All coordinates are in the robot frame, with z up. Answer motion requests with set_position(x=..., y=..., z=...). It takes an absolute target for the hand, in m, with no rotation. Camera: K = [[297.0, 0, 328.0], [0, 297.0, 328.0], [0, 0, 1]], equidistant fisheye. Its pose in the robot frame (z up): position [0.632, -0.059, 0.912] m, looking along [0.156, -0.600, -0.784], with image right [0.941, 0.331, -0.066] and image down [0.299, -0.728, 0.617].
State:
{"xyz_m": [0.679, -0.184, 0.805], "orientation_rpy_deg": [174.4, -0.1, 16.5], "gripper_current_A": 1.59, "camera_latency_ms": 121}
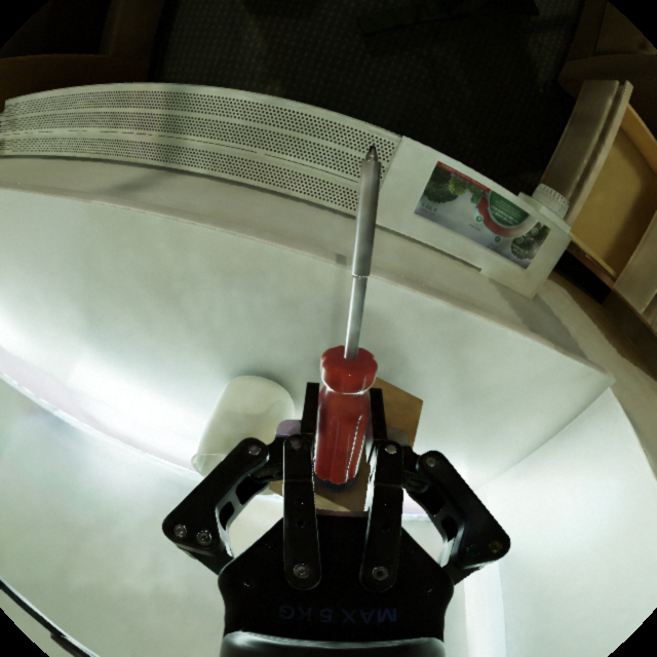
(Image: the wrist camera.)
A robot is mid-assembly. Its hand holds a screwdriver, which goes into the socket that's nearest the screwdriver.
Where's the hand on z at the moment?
0.805 m
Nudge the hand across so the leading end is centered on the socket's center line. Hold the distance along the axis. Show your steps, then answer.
Now at [0.679, -0.184, 0.805]
Move by [0.000, 0.000, -0.002]
x: 0.679 + 0.000 = 0.679
y: -0.184 + 0.000 = -0.184
z: 0.805 - 0.002 = 0.803
So: set_position(x=0.679, y=-0.184, z=0.803)
